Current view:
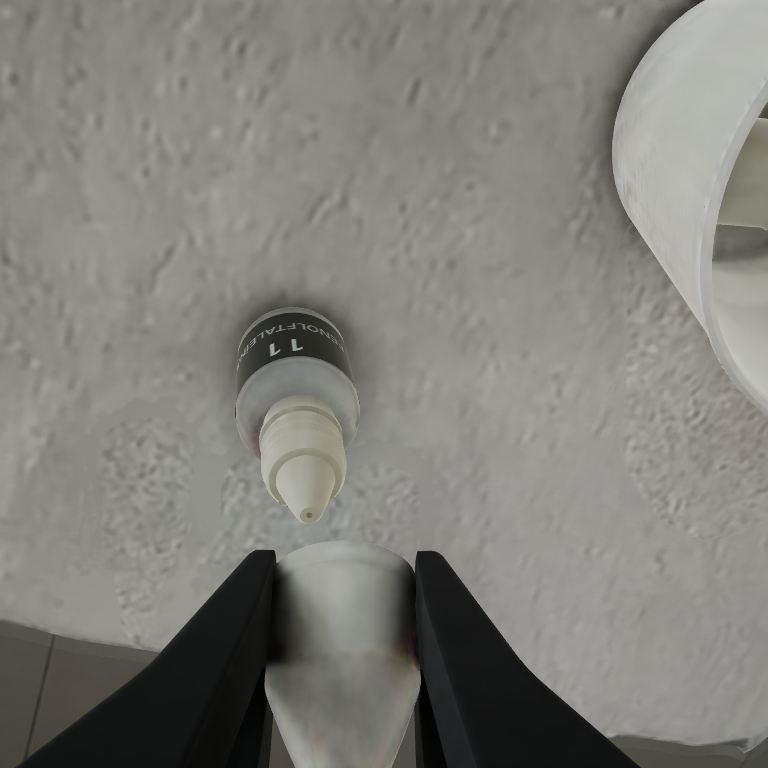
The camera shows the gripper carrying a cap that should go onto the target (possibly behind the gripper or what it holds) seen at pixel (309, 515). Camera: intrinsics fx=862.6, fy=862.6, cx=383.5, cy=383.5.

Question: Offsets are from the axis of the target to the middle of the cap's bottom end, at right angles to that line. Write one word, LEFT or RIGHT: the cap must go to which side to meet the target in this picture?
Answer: LEFT
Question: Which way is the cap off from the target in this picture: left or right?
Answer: right
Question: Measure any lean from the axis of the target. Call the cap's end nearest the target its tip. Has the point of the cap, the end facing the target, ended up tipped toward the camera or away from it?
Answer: Toward the camera
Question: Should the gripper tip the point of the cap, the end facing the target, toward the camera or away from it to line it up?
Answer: Away from it
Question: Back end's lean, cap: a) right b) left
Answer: b
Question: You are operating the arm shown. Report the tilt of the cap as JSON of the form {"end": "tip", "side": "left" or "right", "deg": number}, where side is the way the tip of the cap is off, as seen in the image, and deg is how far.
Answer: {"end": "tip", "side": "right", "deg": 3.9}
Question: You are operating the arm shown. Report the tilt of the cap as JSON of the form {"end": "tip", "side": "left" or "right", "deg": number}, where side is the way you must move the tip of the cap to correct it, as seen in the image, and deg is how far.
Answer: {"end": "tip", "side": "left", "deg": 3.9}
